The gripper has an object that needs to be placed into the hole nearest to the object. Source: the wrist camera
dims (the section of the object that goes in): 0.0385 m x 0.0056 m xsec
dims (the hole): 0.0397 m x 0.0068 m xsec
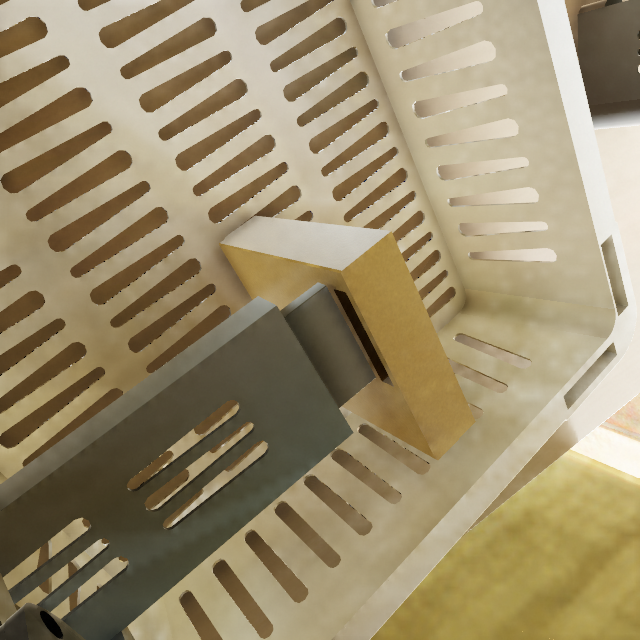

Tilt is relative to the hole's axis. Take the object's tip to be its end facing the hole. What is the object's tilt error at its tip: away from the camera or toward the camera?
The tip is off by 4° toward the camera.
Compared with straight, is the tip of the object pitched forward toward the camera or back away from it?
The tip is pitched forward toward the camera.
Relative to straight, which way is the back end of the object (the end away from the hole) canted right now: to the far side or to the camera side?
Far side
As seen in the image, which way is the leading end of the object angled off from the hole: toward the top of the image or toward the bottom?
bottom
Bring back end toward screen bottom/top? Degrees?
Toward screen bottom, 2°
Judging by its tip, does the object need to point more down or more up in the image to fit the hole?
up
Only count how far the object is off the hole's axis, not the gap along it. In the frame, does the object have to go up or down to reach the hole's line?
It has to go down in the frame.
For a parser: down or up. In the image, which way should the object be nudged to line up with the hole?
down
